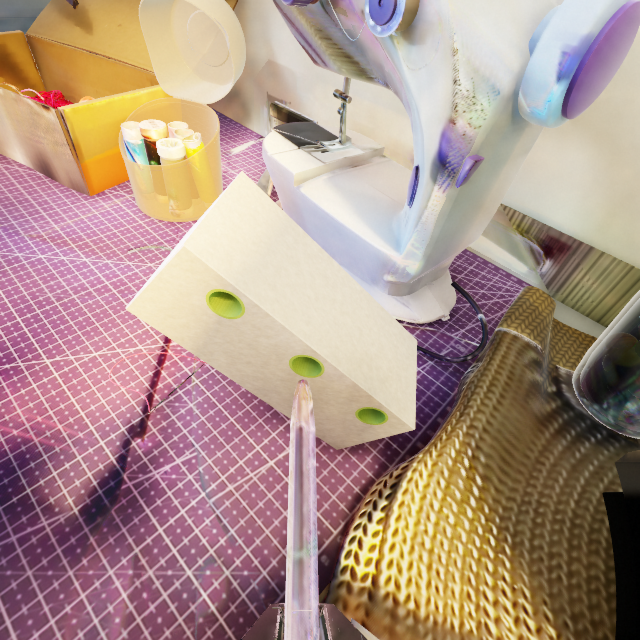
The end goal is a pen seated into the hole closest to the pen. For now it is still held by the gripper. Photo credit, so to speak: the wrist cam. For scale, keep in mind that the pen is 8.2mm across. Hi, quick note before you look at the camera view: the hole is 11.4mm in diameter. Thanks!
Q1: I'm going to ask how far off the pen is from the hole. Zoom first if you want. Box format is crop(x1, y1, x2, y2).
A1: crop(220, 300, 370, 450)
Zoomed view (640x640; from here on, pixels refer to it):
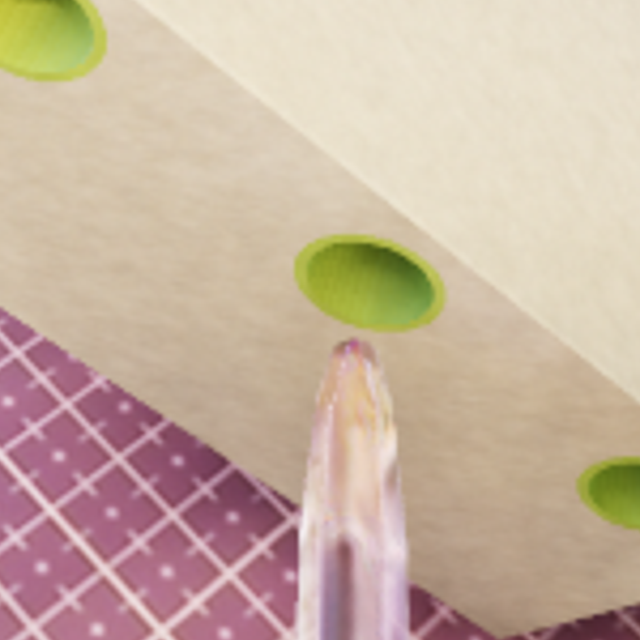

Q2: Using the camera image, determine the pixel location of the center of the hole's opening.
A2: [369, 284]

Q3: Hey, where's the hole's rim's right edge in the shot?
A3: [433, 302]

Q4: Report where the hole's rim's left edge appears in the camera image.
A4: [306, 266]

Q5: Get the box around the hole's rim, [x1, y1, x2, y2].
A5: [305, 241, 433, 324]

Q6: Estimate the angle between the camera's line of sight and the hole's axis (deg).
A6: 54.1°

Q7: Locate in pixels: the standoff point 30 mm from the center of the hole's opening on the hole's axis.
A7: [280, 603]

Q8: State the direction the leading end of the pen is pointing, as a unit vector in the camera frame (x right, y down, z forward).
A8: [-0.03, -0.76, 0.65]

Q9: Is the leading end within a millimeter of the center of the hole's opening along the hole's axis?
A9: No

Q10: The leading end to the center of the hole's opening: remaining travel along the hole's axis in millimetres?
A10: 5.9 mm

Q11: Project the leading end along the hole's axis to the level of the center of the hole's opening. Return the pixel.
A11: [369, 284]

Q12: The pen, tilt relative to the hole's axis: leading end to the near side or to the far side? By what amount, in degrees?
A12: Near side, 1.7°

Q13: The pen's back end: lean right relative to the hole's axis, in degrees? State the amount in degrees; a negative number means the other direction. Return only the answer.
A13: 13.3

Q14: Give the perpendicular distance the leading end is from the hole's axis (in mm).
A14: 0.0 mm
